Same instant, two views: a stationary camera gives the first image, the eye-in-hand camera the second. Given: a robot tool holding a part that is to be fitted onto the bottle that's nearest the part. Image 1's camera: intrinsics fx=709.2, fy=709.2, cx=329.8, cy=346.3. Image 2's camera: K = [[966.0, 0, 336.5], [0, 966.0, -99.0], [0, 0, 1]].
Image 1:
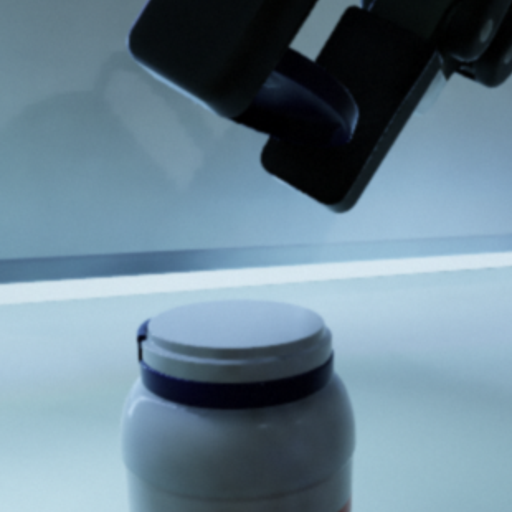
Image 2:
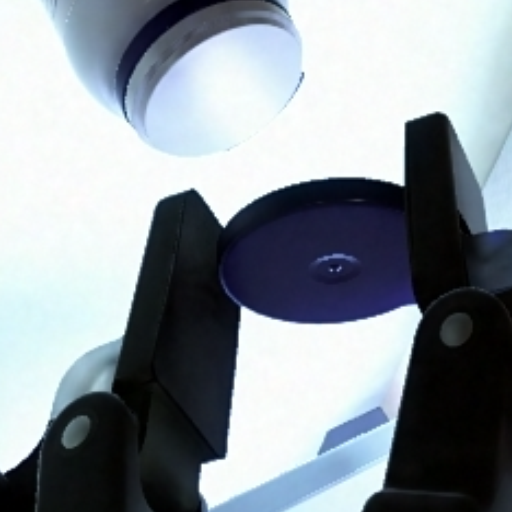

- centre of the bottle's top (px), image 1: [237, 320]
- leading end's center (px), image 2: [336, 243]
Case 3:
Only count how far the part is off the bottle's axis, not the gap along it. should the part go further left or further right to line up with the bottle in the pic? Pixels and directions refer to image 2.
further left
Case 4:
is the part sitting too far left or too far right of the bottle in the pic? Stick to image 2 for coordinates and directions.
too far right
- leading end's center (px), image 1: [245, 98]
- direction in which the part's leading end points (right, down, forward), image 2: [-0.07, -0.64, 0.76]
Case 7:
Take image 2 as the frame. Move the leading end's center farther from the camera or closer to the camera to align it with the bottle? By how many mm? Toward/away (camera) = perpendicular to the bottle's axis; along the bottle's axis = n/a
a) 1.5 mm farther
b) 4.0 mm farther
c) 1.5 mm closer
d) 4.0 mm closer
b
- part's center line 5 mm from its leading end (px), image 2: [338, 271]
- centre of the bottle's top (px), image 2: [227, 94]
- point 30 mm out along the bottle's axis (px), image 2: [300, 206]
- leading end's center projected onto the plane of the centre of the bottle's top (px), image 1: [248, 325]
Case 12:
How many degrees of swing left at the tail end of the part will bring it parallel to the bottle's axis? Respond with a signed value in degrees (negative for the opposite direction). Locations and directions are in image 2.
-26
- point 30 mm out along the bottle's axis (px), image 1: [234, 165]
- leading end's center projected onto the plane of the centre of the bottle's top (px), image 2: [227, 79]
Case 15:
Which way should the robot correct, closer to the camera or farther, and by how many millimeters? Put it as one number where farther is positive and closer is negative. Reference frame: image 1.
+3.7 mm
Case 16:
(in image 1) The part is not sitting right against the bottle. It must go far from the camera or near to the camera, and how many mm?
Far from the camera, by 3.7 mm.
